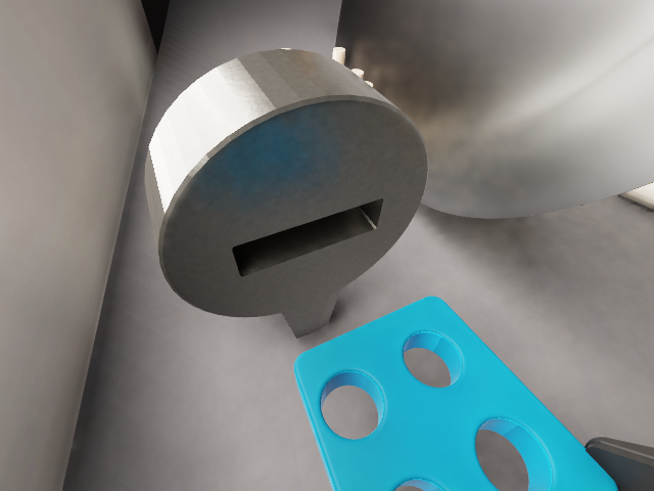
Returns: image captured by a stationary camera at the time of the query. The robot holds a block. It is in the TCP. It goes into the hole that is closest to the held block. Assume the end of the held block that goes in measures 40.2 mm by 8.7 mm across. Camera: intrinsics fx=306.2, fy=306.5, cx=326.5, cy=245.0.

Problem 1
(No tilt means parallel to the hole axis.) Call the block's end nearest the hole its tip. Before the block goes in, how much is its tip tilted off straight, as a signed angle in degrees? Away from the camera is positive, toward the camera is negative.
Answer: +5°

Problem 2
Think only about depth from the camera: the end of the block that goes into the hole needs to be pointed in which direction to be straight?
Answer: Toward the camera
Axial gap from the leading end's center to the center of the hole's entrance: 30 mm

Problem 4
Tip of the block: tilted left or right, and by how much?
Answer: Left by 2°

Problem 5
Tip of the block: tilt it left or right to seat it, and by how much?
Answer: Right by 2°
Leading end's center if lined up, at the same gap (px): [367, 325]
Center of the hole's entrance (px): [314, 236]
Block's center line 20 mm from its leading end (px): [419, 413]

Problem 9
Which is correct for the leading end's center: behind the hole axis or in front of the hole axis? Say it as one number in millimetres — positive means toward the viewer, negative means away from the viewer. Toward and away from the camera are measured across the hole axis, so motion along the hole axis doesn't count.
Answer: -2

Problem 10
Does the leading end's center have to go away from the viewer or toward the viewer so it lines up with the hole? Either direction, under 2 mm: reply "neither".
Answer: Toward
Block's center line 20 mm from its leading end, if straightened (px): [416, 415]
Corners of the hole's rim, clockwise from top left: [231, 247], [384, 197], [376, 228], [240, 277]
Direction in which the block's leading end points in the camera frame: [-0.45, -0.64, 0.62]
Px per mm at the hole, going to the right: 3.5
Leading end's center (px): [365, 330]
